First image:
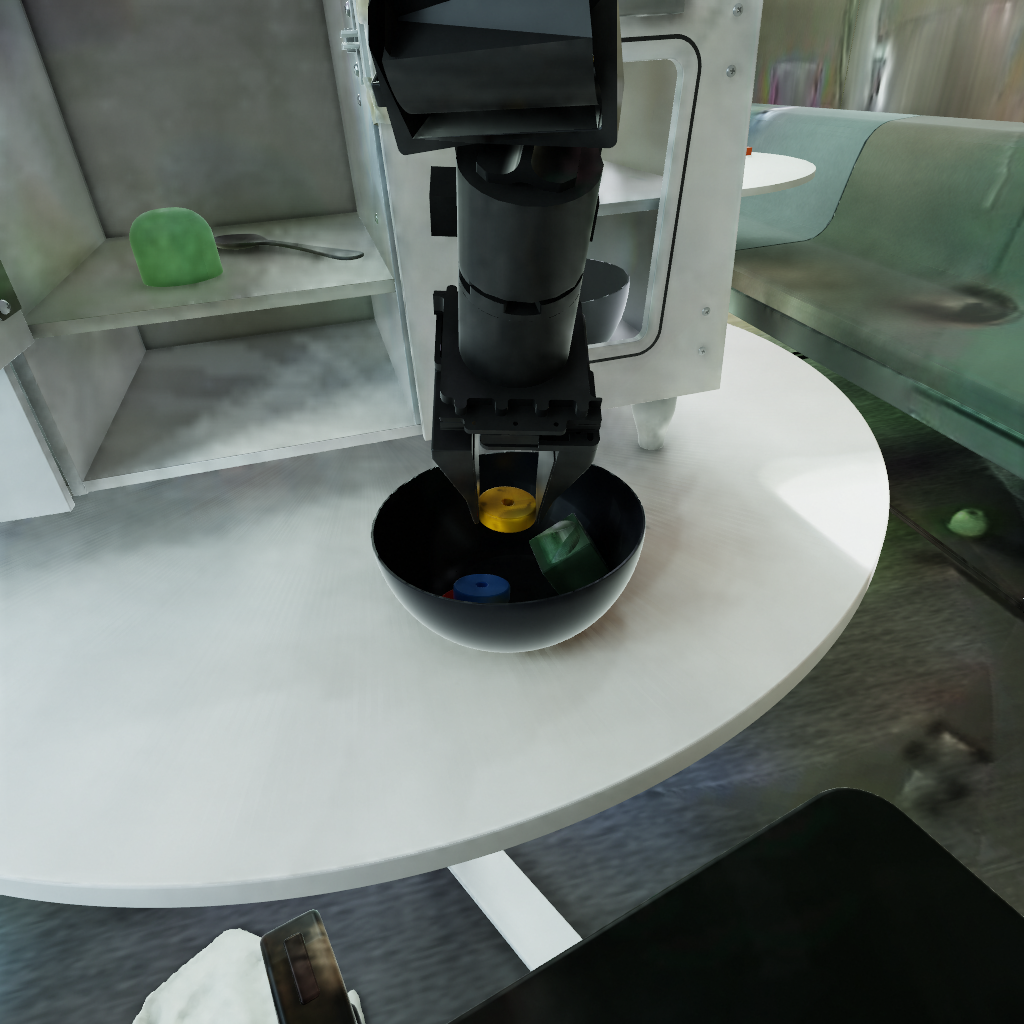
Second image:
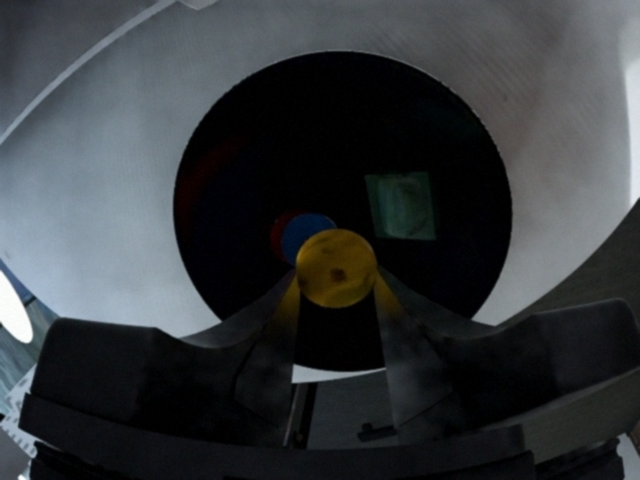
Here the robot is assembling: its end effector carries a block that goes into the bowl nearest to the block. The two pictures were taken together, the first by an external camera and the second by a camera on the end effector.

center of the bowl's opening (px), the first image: (507, 515)
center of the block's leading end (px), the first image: (506, 515)
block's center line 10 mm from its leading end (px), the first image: (507, 502)
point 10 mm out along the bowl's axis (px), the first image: (506, 502)
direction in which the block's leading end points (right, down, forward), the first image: [-0.07, 0.81, 0.58]
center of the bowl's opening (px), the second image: (337, 242)
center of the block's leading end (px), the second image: (335, 263)
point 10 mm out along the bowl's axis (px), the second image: (335, 252)
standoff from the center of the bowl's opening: 5.3 mm
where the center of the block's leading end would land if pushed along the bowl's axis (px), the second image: (336, 258)
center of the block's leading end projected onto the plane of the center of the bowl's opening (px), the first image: (507, 522)
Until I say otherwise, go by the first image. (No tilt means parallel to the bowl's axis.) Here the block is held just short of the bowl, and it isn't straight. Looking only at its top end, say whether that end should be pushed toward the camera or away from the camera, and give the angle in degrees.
Away from the camera, 3°
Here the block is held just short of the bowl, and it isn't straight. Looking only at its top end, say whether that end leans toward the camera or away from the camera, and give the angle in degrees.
Toward the camera, 3°
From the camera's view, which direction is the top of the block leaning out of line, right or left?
Right
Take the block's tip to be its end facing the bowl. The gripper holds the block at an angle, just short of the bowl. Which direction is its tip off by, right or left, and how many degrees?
Left, 7 degrees
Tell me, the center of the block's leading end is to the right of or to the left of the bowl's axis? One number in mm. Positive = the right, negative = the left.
-0.6
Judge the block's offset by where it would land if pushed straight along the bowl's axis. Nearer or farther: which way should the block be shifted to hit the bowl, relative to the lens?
Farther
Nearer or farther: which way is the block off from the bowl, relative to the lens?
Nearer
